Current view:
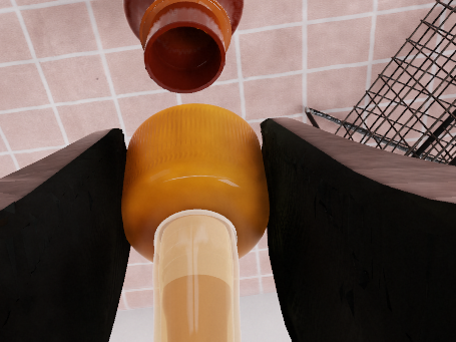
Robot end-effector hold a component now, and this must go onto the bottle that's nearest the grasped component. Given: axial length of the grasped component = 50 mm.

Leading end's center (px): x=194, y=156
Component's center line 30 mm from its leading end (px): x=199, y=279
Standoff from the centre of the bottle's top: 30.0 mm
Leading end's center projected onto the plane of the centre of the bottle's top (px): x=191, y=89
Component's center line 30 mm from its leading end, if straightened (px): x=199, y=279

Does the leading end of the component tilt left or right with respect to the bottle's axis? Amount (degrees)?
0°

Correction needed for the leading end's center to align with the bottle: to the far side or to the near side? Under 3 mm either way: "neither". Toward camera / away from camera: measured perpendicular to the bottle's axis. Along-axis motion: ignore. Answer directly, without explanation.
Near side

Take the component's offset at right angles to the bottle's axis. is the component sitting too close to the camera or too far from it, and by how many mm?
too far from the camera, 10.6 mm

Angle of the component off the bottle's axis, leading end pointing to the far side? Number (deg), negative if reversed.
0
